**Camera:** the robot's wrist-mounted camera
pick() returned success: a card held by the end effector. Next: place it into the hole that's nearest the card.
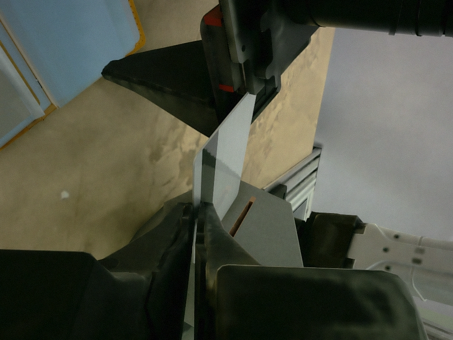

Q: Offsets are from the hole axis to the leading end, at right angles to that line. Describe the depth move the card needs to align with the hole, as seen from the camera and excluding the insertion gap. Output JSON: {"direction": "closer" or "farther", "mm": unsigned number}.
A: {"direction": "closer", "mm": 1.6}
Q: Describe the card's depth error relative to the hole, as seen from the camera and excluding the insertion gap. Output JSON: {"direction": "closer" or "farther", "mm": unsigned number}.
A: {"direction": "farther", "mm": 1.6}
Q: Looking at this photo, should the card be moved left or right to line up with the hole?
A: It should be moved right.
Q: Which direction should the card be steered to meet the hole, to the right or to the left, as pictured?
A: It should be steered to the right.
